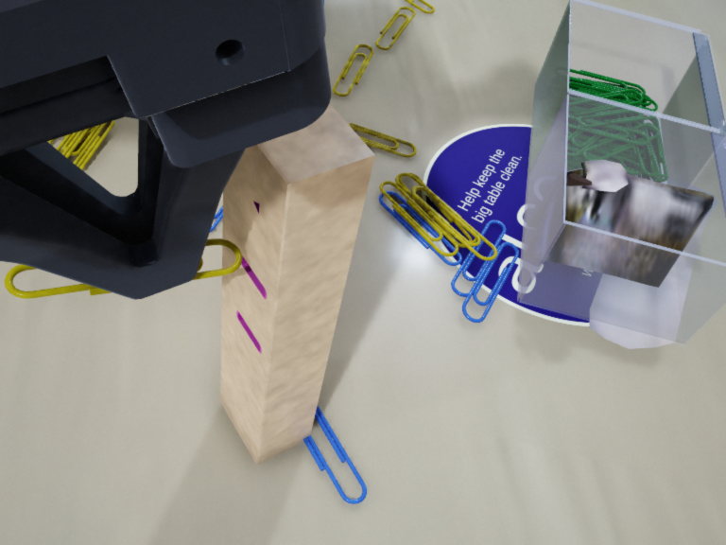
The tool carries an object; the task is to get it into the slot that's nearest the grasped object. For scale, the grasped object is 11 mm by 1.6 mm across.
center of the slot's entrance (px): (252, 275)
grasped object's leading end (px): (241, 253)
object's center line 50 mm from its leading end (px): (7, 286)
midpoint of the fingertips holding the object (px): (159, 266)
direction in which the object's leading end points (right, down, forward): [0.88, -0.15, 0.45]
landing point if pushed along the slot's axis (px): (248, 250)
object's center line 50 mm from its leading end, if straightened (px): (21, 335)

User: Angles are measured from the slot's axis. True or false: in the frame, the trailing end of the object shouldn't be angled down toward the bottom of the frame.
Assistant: False

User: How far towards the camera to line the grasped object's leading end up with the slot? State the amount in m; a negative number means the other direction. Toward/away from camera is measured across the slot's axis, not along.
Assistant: -0.0040

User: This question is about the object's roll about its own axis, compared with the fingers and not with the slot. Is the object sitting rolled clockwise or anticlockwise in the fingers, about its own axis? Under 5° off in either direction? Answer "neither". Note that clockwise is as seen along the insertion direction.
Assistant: neither
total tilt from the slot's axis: 12°
